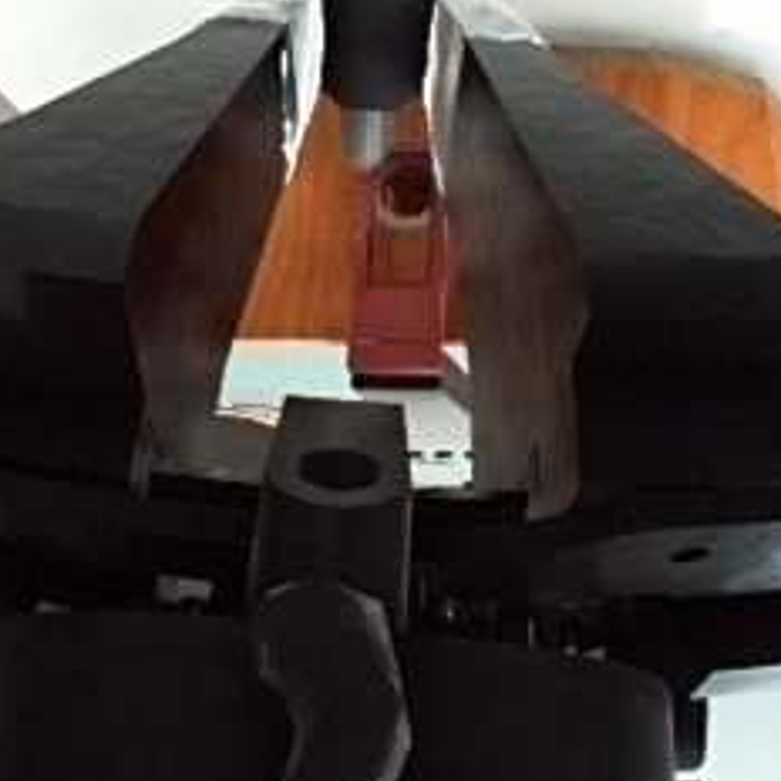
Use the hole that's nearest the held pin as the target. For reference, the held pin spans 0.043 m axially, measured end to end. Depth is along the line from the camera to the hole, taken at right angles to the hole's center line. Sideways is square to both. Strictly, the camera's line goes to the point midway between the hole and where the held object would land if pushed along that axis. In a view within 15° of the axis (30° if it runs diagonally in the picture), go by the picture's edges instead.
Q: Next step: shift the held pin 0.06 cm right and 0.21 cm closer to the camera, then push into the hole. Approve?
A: Not yet. Swing the held pin's back end 19° left and 3° closer to the camera, pivoting on its leading end. Then make that move, and slide it straight in.
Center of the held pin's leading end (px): [363, 158]
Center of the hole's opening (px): [402, 218]
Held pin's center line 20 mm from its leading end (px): [370, 76]
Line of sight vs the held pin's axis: 36°
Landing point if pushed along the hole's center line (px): [393, 210]
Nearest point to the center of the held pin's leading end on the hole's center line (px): [372, 167]
